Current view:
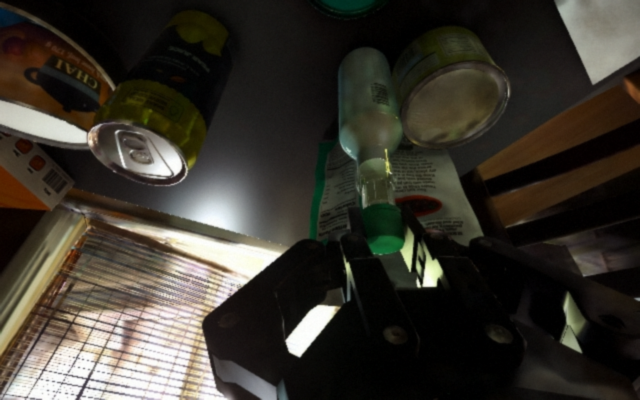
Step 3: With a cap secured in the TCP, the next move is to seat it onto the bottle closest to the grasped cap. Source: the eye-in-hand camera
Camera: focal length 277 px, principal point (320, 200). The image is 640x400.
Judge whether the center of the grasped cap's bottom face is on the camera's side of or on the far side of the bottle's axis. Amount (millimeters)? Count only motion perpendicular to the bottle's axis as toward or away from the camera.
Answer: 7 mm to the camera's side
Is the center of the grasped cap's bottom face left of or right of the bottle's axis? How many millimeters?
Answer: 0 mm
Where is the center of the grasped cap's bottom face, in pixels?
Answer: (379, 215)
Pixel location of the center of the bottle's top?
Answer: (379, 208)
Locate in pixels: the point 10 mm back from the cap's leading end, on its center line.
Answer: (381, 229)
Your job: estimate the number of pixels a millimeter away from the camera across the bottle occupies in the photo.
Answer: 0.9
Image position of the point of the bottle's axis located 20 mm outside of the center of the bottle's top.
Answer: (382, 236)
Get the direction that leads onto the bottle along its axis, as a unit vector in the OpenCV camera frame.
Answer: [0.03, -0.81, 0.59]
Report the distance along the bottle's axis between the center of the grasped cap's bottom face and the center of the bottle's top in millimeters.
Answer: 9 mm
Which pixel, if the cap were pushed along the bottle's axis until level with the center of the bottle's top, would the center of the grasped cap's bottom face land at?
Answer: (378, 202)
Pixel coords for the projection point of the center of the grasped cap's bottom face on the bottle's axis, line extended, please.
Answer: (380, 221)
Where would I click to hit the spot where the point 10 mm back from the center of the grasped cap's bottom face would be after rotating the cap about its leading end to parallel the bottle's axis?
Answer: (381, 229)
